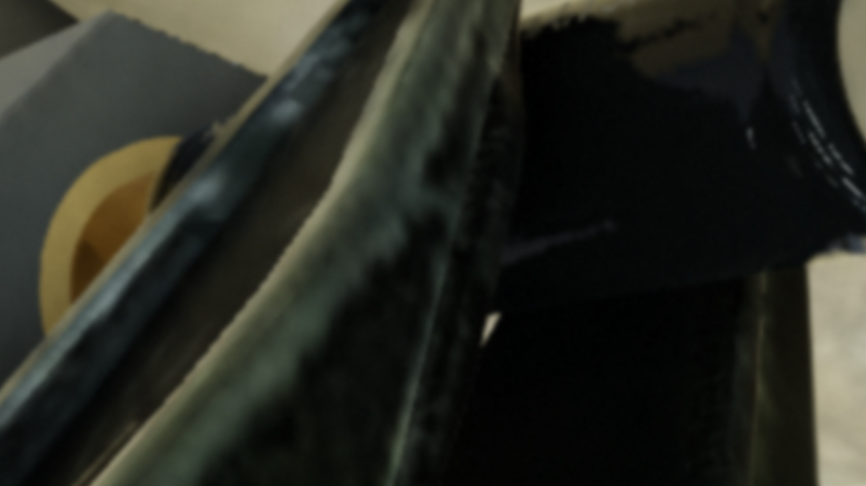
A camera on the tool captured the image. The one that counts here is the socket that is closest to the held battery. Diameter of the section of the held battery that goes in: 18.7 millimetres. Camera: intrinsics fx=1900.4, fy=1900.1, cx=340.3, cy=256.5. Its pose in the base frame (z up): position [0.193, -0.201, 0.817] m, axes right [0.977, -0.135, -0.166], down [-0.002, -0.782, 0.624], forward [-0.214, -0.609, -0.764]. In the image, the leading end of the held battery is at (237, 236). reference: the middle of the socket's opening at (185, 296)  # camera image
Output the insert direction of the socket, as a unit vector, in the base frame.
[-0.74, -0.50, -0.45]

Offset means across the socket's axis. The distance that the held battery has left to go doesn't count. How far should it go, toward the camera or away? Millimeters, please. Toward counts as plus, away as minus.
+5.1 mm

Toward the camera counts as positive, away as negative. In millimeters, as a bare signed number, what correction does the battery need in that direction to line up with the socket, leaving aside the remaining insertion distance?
5.1

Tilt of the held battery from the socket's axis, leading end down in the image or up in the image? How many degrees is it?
0 deg

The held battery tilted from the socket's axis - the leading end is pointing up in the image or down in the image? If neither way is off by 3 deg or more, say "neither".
neither

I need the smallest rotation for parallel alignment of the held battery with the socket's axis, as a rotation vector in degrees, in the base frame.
[0, 0, -1]
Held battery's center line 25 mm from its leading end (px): (429, 192)
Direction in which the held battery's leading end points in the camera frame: [-0.57, 0.11, 0.82]
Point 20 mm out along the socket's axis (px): (333, 268)
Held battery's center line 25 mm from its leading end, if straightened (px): (432, 192)
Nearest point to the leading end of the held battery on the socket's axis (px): (192, 295)
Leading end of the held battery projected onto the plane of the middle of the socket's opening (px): (230, 238)
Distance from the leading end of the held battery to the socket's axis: 6.3 mm
